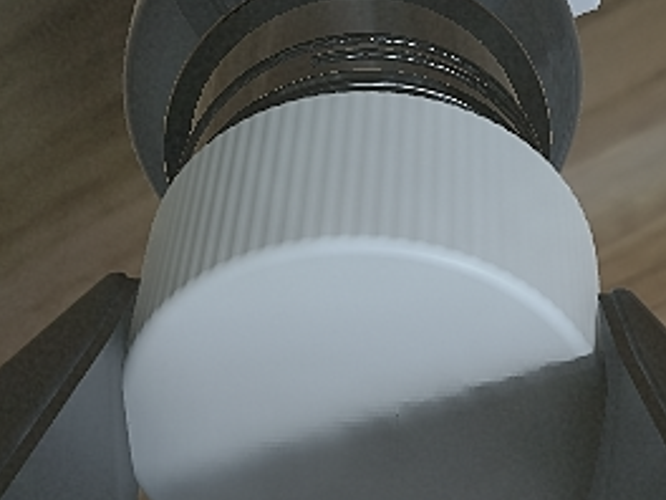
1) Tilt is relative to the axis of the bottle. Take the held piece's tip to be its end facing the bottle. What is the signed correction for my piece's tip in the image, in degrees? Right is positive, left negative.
-5°
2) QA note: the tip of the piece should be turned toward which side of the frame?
Left
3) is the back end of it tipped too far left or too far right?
left
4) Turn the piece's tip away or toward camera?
away
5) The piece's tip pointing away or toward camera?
toward
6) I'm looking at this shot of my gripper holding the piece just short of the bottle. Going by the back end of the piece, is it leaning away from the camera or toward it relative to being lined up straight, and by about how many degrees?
Away from the camera, 6°
